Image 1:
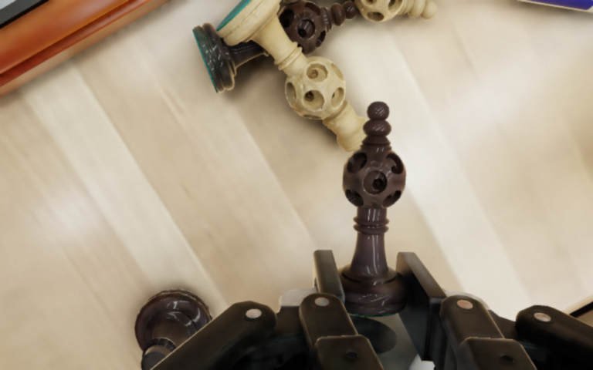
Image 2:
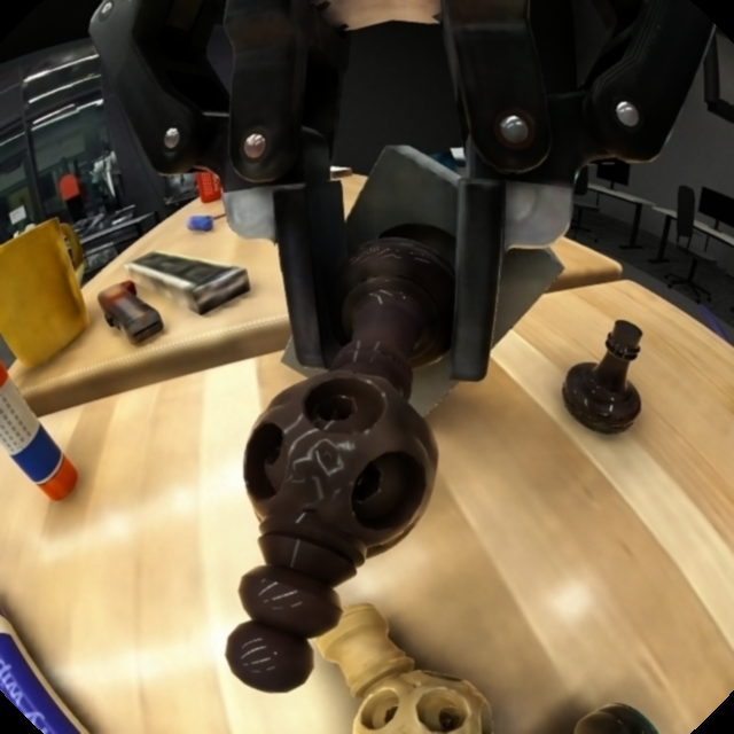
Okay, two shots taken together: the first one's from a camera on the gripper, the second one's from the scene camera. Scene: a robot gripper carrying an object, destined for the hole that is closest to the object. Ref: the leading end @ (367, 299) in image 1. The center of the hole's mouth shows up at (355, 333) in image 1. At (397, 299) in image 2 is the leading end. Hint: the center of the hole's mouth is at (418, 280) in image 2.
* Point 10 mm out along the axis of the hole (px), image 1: (358, 306)
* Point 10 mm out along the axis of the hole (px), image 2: (412, 297)
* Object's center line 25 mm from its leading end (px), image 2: (375, 368)
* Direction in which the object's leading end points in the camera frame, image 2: [0.21, -0.59, 0.78]
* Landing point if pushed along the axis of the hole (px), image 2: (407, 276)
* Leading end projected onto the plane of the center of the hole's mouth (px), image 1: (363, 334)

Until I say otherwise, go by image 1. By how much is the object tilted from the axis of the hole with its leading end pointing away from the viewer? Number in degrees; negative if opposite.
1

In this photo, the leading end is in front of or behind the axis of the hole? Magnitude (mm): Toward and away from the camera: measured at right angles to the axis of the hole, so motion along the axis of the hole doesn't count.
0 mm

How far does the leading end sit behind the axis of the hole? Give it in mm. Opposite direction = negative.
0

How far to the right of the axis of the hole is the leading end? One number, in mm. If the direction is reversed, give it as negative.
3

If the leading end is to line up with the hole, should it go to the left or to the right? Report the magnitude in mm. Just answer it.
Left, 3 mm

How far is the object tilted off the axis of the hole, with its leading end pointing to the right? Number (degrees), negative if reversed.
3

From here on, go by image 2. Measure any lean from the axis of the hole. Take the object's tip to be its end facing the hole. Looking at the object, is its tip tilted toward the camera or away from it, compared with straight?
away

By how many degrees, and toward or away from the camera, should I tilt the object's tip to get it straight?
2 degrees, toward the camera.

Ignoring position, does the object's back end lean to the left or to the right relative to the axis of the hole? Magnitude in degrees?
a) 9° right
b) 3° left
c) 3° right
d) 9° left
c

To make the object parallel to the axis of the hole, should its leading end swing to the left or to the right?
Right
